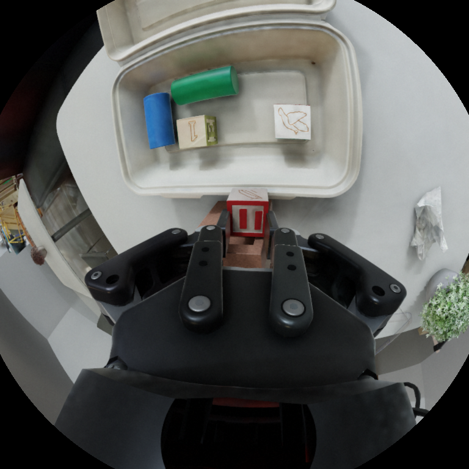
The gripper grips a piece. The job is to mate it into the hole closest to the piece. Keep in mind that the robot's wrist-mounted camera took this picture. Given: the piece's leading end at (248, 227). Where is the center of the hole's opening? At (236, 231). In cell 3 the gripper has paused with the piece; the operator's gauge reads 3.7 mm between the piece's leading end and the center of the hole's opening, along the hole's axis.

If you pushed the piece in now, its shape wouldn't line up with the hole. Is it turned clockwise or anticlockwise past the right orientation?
It's turned anticlockwise past it.
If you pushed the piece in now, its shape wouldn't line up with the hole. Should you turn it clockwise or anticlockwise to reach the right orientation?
Turn it clockwise.
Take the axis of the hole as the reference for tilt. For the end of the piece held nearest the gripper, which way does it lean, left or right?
right
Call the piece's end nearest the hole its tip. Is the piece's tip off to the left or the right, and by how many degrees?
The left, 5.9°
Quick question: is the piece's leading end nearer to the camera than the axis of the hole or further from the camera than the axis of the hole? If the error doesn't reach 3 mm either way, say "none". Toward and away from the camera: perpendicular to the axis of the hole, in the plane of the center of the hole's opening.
none
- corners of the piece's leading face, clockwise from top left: (233, 218), (265, 219), (266, 237), (228, 235)
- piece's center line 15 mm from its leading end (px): (248, 210)
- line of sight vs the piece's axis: 60.1°
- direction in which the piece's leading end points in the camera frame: [0.04, 0.85, 0.53]
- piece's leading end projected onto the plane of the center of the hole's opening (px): (249, 230)
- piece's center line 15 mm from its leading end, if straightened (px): (246, 211)
